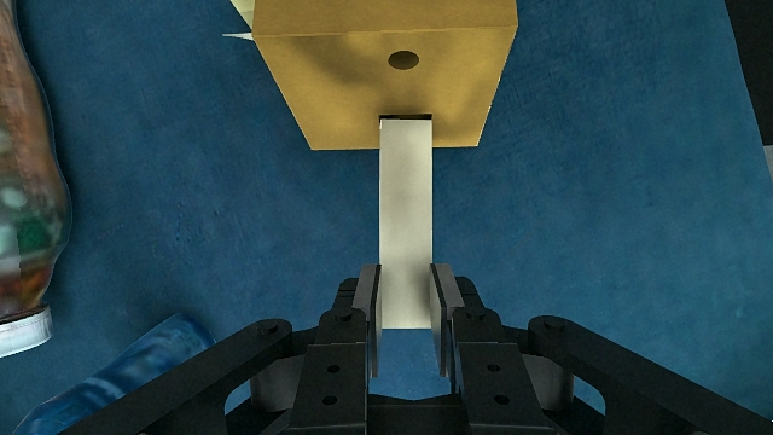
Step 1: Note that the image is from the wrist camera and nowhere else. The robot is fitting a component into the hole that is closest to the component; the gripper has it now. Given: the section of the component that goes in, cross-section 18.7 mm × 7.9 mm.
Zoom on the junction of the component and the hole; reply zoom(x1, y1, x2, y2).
zoom(280, 70, 500, 290)
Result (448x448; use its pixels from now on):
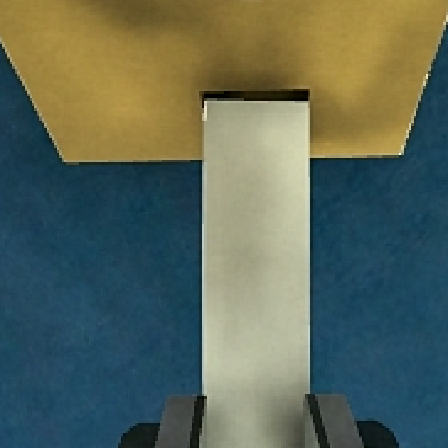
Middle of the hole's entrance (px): [254, 102]
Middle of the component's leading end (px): [255, 107]
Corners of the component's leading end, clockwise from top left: [205, 99], [308, 102], [301, 114], [203, 112]
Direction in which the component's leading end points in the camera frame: [0.00, -1.00, 0.08]
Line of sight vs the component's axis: 73°
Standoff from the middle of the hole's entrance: 3.0 mm
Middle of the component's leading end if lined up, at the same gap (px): [254, 117]
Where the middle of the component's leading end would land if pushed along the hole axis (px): [254, 92]

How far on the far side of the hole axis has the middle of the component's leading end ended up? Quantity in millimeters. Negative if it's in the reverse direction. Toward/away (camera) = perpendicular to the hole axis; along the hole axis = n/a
-4.0

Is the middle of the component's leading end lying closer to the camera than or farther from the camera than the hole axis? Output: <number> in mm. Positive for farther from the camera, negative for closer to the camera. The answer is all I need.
-4.0

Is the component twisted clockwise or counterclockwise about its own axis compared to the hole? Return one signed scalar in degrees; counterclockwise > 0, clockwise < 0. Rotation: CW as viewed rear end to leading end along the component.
-7

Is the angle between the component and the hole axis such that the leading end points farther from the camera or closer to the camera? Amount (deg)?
Closer, 11°

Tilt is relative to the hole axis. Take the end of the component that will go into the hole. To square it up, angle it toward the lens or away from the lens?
Away from the lens
